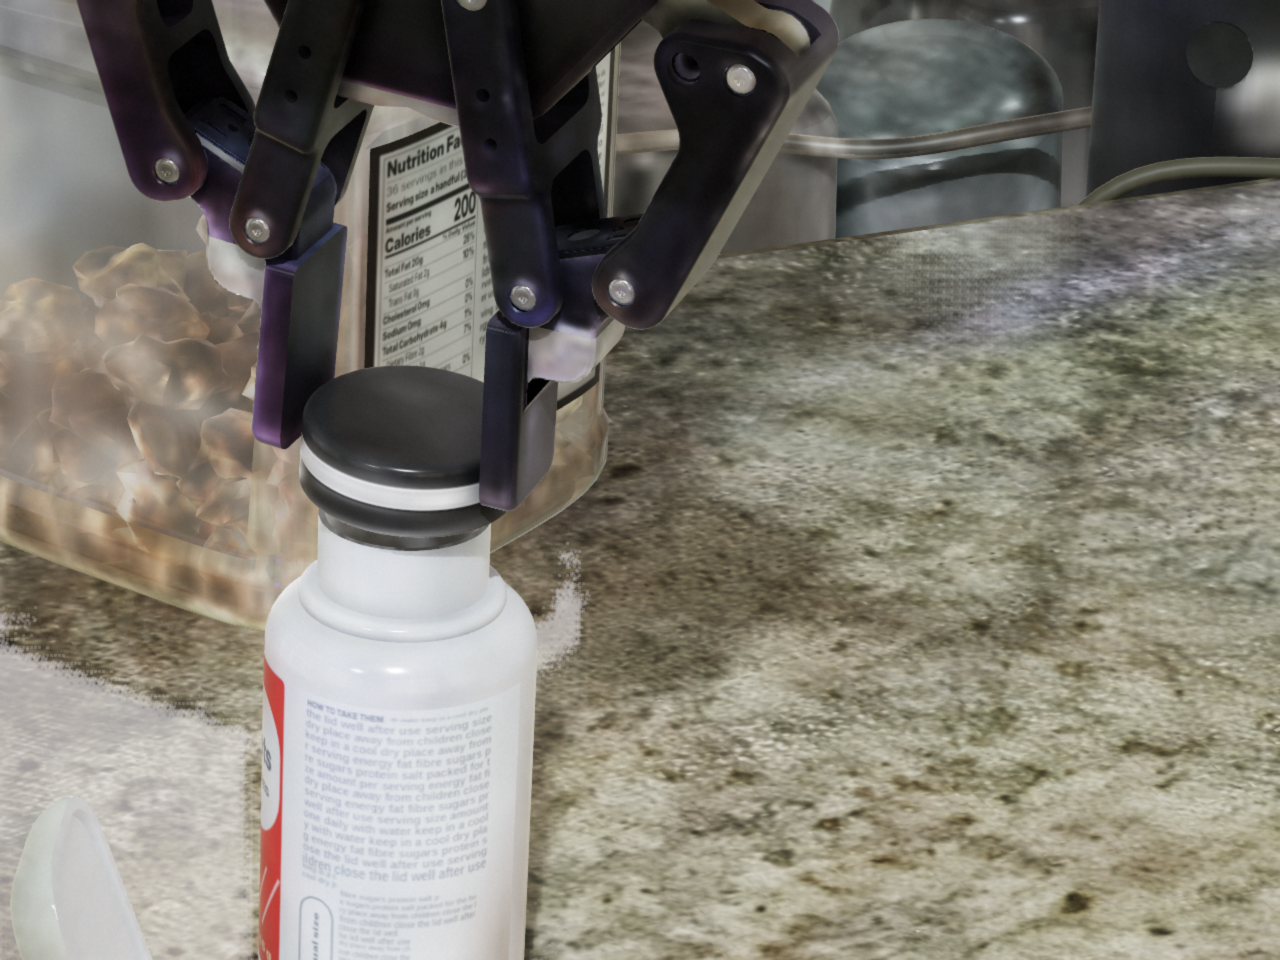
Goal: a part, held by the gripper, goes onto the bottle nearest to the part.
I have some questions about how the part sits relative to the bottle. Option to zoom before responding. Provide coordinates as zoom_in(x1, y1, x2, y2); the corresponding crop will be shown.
zoom_in(290, 380, 580, 670)
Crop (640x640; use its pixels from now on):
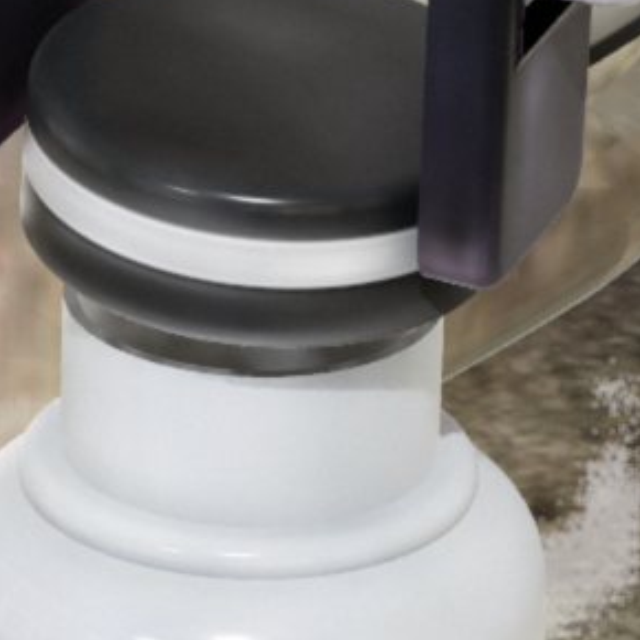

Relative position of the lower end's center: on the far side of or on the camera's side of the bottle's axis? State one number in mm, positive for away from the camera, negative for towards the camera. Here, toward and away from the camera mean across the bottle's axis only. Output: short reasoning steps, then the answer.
Lower end at [262, 228], bottle at [255, 295]
Gap along the axis ≈ 8.1 mm
Pushed straight on, it lands at [259, 318]
Its miss has a component of 22.9 px towards the camera
Scale that way ≈ 5.14 px/mm
Offset = 22.9 / 5.14 = 4.5 mm
Final answer: -4.5

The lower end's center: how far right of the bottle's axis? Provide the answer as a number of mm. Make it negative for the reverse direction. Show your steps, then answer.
Lower end at [262, 228], bottle at [255, 295]
Gap along the axis ≈ 8.1 mm
Pushed straight on, it lands at [259, 318]
Its miss has a component of 5.3 px right
Scale that way ≈ 12.1 px/mm
Offset = 5.3 / 12.1 = 0.4 mm
Final answer: 0.4

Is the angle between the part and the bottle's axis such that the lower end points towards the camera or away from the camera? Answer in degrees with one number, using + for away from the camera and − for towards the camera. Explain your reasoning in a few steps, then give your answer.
If it were straight, the part would be seen about 65° from end-on
It's seen about 61° from end-on
Its top leans 65 - 61 = 4° towards the camera, so its lower end points away from the camera
Final answer: 4

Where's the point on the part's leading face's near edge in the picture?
[257, 350]

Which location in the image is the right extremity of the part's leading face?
[504, 244]

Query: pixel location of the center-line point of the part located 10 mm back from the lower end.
[270, 122]

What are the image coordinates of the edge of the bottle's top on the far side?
[257, 214]

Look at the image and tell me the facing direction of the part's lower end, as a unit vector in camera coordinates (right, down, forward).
[-0.09, 0.87, 0.49]

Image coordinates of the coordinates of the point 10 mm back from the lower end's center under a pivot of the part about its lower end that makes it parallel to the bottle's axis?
[265, 117]
